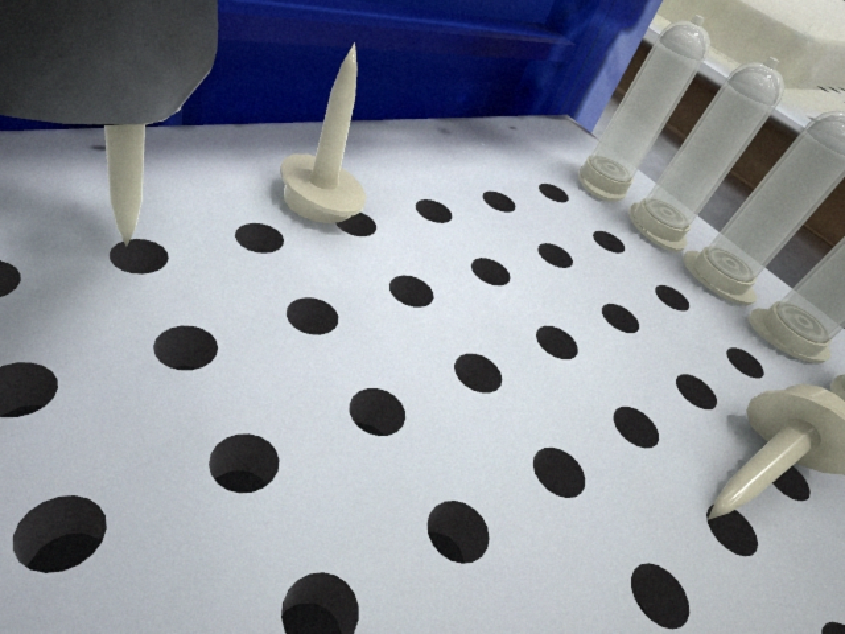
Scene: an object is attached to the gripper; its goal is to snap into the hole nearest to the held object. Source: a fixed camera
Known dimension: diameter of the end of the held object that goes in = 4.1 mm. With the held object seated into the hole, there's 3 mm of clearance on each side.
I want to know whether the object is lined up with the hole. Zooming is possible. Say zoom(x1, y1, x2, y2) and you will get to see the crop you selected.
zoom(10, 120, 230, 340)
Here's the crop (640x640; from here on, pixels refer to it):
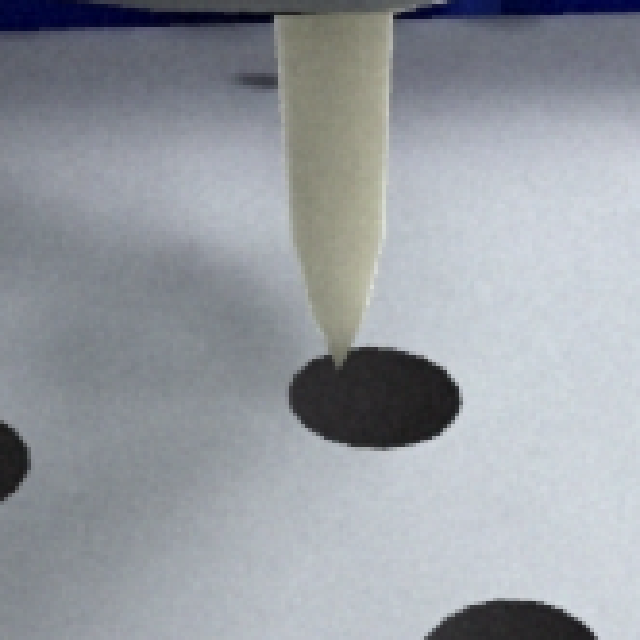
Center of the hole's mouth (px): (376, 396)
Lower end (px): (339, 371)
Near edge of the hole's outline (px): (378, 450)
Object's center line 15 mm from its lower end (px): (336, 176)
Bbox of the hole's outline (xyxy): [288, 347, 461, 448]
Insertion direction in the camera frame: [-0.30, 0.69, 0.65]
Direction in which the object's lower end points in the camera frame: [-0.32, 0.68, 0.66]
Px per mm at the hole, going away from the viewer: 10.0
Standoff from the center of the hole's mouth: 1.7 mm
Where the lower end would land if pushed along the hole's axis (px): (340, 391)
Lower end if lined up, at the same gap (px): (376, 377)
